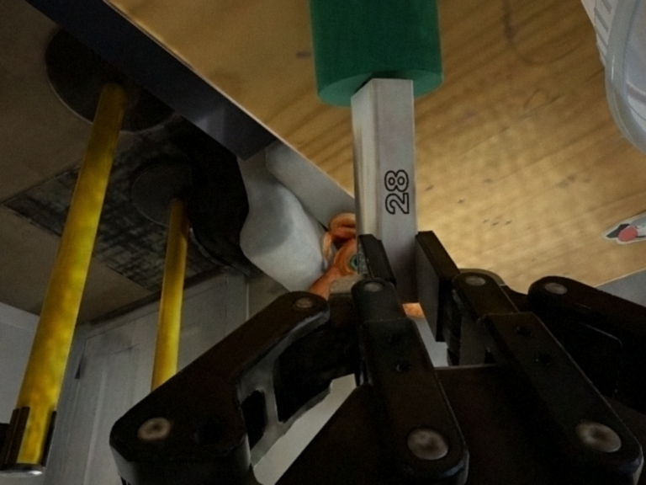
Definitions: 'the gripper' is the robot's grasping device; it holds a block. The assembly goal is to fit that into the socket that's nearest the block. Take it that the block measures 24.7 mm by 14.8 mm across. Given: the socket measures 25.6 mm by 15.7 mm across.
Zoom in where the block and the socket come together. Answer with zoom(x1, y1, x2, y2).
zoom(210, 0, 550, 340)
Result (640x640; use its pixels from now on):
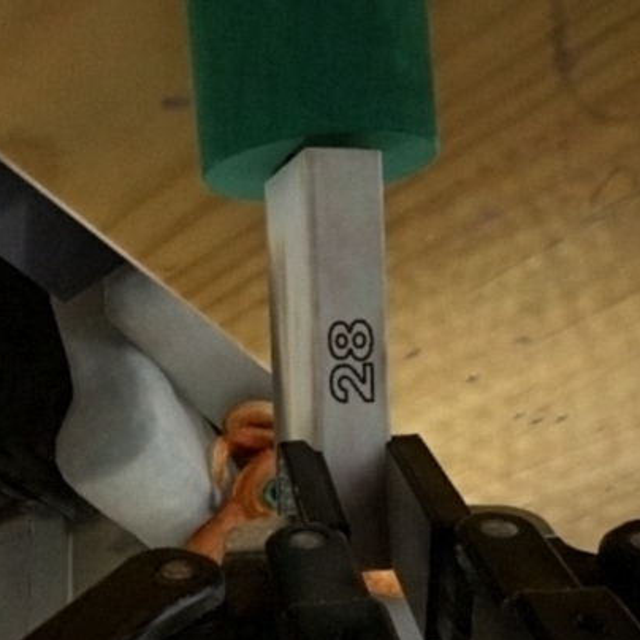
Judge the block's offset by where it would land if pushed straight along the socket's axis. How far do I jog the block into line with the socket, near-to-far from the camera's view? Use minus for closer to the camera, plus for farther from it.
+9.6 mm
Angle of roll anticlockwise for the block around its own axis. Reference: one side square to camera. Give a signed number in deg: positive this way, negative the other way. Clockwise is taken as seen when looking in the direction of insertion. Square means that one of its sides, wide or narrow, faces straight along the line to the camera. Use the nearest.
-21
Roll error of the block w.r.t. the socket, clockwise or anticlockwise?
clockwise
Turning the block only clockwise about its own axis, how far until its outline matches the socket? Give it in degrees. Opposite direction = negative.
-11
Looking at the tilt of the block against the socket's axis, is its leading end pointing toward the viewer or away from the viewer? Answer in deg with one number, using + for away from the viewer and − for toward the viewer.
-1
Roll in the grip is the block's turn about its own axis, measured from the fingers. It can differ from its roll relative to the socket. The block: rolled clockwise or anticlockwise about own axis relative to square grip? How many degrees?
12° clockwise
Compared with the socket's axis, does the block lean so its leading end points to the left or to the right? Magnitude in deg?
3° right
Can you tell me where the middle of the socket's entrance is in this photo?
(318, 170)
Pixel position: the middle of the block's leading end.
(319, 166)
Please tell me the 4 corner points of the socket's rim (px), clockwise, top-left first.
(288, 153), (372, 147), (345, 185), (271, 190)
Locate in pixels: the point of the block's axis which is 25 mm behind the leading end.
(324, 300)
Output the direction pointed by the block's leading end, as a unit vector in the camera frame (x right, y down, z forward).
[-0.04, -1.00, -0.04]
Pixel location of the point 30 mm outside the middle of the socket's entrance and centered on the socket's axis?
(331, 321)
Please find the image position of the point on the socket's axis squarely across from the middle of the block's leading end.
(319, 179)
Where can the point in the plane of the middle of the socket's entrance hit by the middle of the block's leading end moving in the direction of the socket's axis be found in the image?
(318, 156)
